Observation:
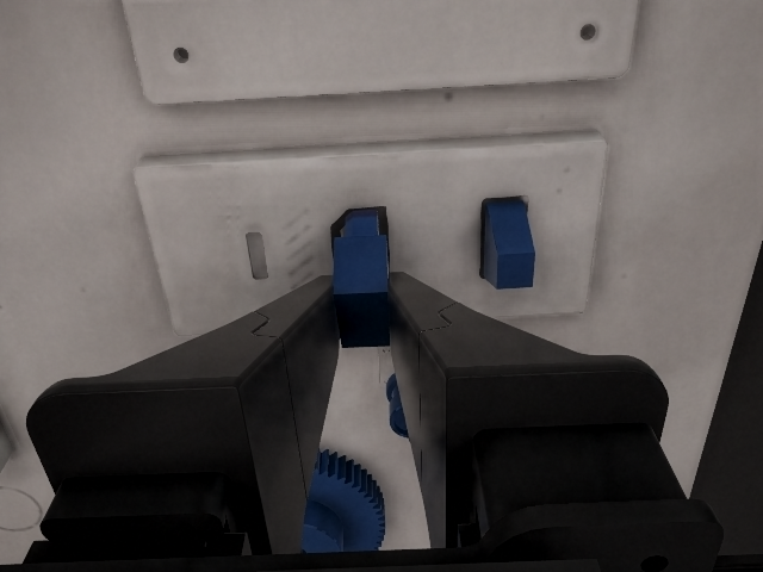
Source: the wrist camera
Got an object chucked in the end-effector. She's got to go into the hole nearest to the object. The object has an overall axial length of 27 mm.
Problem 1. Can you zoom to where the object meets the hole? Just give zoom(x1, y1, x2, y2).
zoom(230, 100, 520, 390)
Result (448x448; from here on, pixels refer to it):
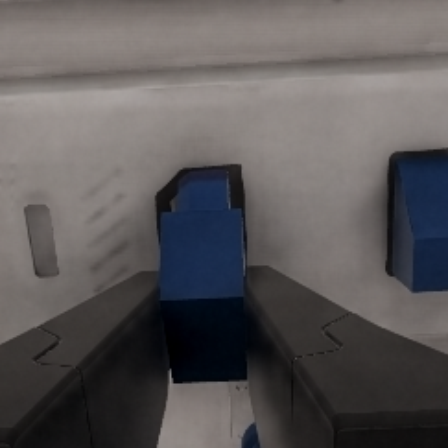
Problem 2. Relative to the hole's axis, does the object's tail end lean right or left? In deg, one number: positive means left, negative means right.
1
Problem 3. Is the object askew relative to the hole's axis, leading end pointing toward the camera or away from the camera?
toward
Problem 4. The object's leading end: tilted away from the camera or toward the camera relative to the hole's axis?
toward
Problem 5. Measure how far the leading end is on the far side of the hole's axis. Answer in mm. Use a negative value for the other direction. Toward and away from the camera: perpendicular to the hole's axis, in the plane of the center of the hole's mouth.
-6.7
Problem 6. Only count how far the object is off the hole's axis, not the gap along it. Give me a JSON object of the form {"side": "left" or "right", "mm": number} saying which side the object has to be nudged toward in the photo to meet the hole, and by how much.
{"side": "left", "mm": 0.6}
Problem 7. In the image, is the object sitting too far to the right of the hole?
Yes
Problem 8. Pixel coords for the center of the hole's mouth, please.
[202, 229]
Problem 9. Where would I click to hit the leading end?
[205, 206]
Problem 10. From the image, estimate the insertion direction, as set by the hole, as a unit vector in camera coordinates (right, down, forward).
[-0.03, -0.52, 0.85]
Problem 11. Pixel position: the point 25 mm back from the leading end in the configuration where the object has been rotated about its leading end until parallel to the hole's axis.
[207, 287]
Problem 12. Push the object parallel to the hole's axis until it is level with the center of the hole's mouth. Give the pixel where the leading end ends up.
[205, 193]
